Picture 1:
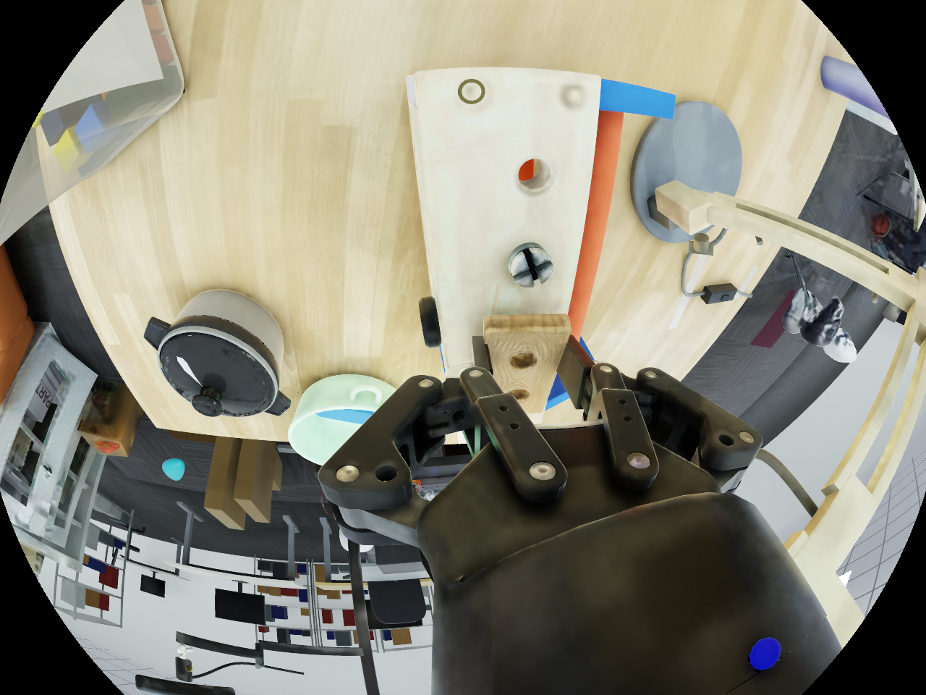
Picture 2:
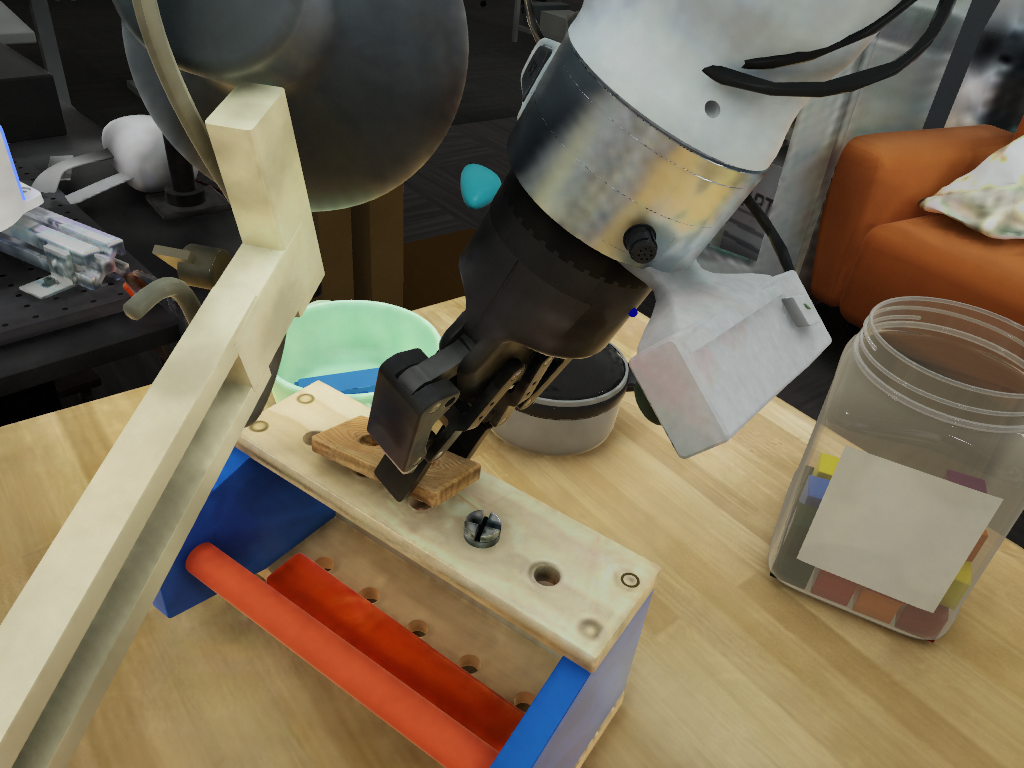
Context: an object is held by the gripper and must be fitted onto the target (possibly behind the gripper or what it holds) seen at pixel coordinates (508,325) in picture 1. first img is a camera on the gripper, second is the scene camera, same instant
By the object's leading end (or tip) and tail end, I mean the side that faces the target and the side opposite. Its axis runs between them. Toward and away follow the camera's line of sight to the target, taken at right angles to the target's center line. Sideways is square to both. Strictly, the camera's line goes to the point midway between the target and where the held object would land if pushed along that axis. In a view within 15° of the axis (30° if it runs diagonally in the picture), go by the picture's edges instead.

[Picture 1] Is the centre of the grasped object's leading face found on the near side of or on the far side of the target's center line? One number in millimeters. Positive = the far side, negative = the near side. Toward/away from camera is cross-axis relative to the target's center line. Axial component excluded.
23.6

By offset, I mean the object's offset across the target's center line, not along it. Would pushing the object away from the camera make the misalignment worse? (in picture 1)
Yes

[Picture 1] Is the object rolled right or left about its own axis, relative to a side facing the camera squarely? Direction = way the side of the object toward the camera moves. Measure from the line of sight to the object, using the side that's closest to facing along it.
Right

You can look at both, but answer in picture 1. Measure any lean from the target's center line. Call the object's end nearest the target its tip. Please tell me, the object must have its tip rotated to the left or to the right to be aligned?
To the left.

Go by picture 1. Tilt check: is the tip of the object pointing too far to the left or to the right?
right

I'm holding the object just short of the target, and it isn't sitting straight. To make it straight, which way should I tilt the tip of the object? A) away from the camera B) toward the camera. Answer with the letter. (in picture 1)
A
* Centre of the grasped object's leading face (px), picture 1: (518, 366)
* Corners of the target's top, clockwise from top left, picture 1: (412, 70), (603, 75), (540, 428), (457, 444)
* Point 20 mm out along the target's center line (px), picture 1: (519, 352)
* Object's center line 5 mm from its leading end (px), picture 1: (519, 374)
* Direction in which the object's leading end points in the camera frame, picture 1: [-0.01, -0.80, 0.60]
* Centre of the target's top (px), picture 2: (432, 493)
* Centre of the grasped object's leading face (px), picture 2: (394, 464)
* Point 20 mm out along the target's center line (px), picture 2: (433, 465)
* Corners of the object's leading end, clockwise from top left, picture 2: (309, 451), (360, 427), (481, 478), (435, 508)
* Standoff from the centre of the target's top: 10.0 mm
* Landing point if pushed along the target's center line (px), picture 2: (394, 478)
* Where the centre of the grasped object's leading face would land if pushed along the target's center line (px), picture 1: (513, 353)

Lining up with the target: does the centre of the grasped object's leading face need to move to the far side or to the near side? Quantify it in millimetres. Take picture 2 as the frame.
11.7 mm to the near side

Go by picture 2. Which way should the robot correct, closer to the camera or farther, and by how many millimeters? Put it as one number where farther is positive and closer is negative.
-11.7 mm
